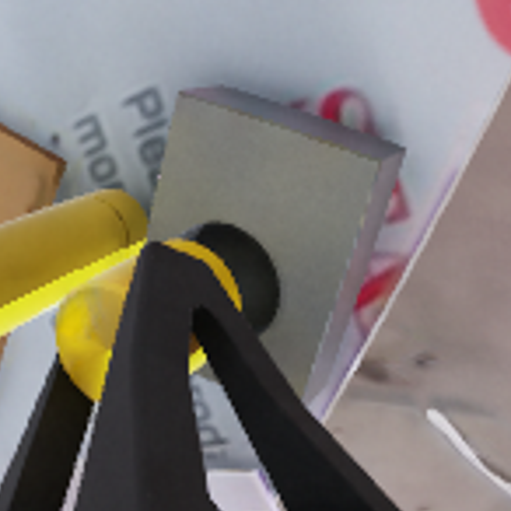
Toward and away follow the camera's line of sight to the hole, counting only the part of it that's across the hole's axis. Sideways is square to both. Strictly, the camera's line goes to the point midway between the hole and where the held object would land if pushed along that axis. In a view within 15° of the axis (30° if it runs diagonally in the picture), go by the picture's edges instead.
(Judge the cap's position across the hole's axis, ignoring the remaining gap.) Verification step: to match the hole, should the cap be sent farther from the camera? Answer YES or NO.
YES

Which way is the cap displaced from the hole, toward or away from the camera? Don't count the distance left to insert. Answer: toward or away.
toward

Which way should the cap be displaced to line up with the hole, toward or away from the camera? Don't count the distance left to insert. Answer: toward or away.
away

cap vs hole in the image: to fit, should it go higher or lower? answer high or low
low

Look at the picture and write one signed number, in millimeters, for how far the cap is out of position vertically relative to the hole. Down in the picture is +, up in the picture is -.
-1.6 mm
